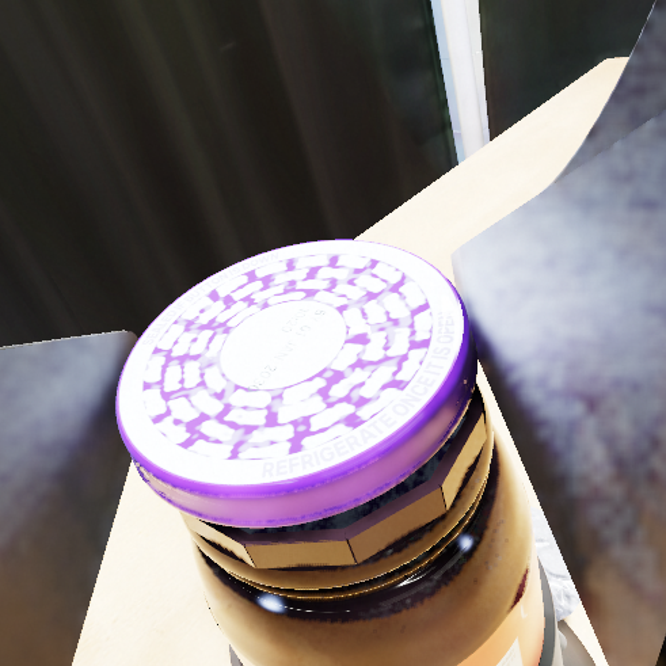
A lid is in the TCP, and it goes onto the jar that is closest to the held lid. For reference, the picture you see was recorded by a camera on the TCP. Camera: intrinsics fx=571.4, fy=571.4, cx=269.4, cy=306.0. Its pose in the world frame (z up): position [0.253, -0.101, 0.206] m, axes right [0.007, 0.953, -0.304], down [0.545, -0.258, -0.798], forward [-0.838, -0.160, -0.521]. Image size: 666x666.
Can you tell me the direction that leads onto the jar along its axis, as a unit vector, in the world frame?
[0.00, 0.00, -1.00]
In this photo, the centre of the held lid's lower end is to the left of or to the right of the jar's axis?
Left
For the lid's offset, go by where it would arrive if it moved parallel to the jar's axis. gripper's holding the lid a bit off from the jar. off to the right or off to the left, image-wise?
to the left
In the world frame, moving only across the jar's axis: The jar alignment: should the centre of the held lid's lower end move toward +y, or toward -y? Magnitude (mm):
2.2 mm +y
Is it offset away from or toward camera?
Away
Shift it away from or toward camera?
Toward
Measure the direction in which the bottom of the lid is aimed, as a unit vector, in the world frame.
[-0.05, -0.01, -1.00]
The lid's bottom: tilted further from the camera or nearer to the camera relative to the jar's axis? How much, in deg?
3 deg further
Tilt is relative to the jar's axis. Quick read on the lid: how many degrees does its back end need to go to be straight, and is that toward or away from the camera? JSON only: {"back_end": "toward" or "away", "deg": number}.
{"back_end": "away", "deg": 3}
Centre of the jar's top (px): [311, 399]
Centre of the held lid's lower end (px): [292, 369]
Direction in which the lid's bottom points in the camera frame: [0.30, 0.77, 0.56]
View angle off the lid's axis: 49 deg
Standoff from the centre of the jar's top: 4.0 mm
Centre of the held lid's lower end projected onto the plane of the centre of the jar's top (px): [298, 384]
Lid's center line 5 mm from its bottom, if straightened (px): [284, 349]
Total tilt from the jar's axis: 3 deg
